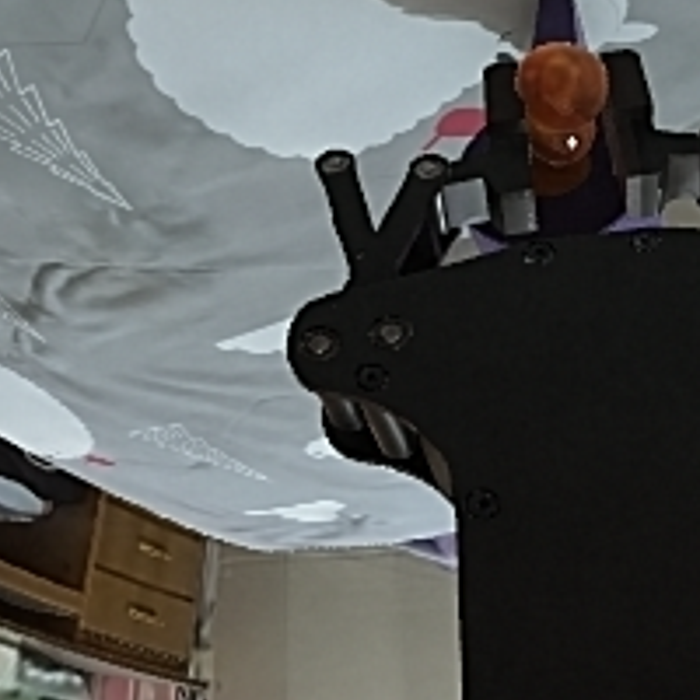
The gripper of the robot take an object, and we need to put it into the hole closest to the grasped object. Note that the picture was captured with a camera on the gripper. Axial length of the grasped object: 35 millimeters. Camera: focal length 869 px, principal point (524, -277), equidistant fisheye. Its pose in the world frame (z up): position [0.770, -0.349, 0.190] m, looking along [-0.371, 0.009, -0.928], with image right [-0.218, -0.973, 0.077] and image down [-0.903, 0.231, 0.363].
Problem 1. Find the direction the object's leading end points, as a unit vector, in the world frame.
[-0.97, 0.20, -0.12]
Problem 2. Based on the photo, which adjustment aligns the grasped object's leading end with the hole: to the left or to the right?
Left
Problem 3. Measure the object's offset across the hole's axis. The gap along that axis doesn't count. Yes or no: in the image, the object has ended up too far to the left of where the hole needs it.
No
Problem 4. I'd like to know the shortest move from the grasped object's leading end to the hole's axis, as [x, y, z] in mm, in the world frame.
[0.0, 1.9, 1.4]
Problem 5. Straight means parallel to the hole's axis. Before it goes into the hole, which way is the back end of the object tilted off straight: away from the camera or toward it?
The back end is tilted 8° toward the camera.
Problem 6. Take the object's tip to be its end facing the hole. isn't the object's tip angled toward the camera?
no
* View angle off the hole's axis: 40 degrees
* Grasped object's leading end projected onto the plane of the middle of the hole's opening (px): (558, 160)
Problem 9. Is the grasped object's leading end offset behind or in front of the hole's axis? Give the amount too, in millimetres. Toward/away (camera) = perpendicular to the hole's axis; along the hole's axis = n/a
Behind, 1.1 mm
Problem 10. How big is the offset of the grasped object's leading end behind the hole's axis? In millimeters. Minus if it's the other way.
1.1
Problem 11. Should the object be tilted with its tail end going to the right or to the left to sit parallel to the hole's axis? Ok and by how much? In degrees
Left, 10 degrees
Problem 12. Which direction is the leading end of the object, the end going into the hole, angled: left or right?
left
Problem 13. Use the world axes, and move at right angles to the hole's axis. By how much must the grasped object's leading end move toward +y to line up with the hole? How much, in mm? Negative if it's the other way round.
1.9
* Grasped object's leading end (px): (558, 160)
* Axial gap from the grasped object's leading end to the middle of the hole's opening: 0.1 mm
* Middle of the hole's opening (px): (550, 167)
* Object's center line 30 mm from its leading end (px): (561, 76)
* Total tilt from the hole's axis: 13 degrees
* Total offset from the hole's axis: 2.4 mm
